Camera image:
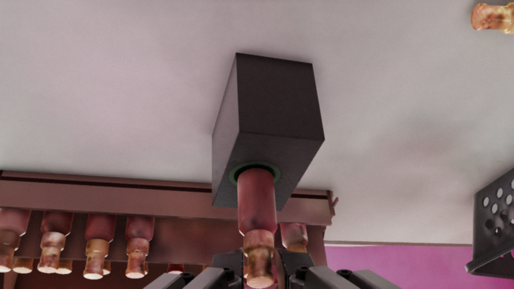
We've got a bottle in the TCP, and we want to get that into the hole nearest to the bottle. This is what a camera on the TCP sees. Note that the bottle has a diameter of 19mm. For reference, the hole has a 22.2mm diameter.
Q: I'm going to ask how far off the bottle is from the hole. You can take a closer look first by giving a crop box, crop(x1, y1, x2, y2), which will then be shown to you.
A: crop(160, 89, 360, 289)
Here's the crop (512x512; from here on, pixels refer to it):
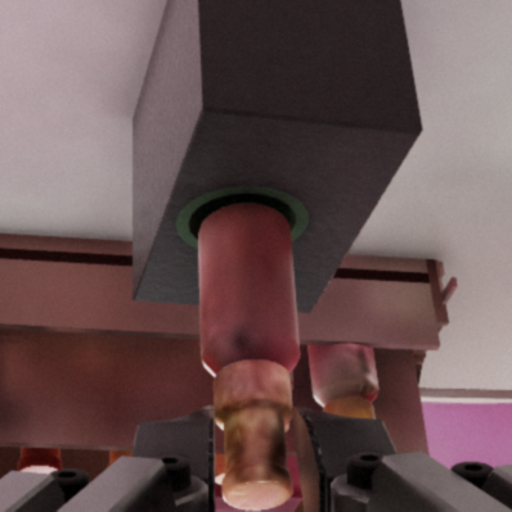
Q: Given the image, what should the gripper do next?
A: Tilt the bottle's tail end 3.2° away from the viewer, pivoting on its leading end. Shift the bottle 1.7 mm away from the viewer. Then guide it straight in.
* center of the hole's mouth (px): [242, 222]
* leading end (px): [244, 225]
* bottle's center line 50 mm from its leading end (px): [256, 454]
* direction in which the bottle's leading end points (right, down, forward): [-0.05, -0.78, 0.62]
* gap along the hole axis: 1.8 mm
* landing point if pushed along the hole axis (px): [243, 218]
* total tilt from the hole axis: 3.2°
